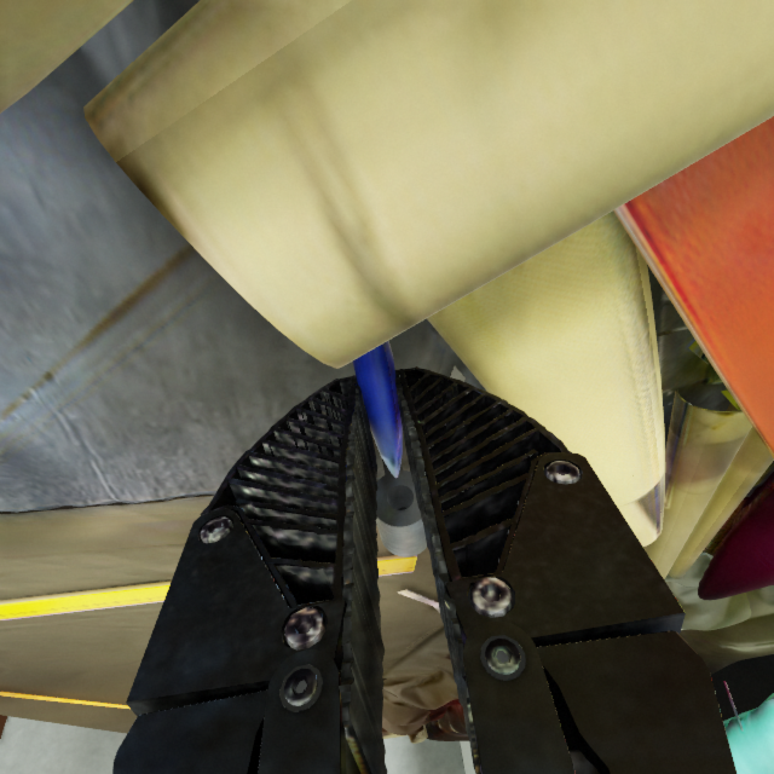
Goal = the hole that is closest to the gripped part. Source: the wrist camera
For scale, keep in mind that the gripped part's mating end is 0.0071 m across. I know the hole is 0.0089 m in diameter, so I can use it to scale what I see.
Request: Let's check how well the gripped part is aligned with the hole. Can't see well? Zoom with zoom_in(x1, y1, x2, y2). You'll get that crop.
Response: zoom_in(360, 410, 490, 540)
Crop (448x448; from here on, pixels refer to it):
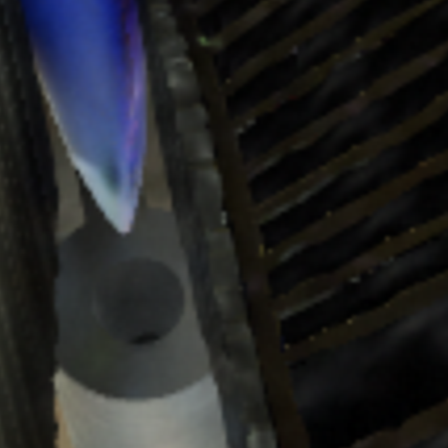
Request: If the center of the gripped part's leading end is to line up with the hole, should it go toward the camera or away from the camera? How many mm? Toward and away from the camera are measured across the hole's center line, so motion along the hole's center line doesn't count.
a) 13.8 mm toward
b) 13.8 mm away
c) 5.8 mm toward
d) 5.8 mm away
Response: c
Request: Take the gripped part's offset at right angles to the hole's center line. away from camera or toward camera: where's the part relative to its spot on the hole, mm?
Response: away from camera, 5.8 mm
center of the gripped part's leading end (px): [123, 227]
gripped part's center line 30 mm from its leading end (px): [92, 64]
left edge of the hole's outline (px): [92, 308]
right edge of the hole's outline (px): [184, 291]
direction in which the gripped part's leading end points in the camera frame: [0.10, 0.60, 0.79]
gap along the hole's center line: 4.2 mm
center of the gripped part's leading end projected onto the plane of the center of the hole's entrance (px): [127, 246]
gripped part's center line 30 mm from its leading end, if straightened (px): [93, 59]
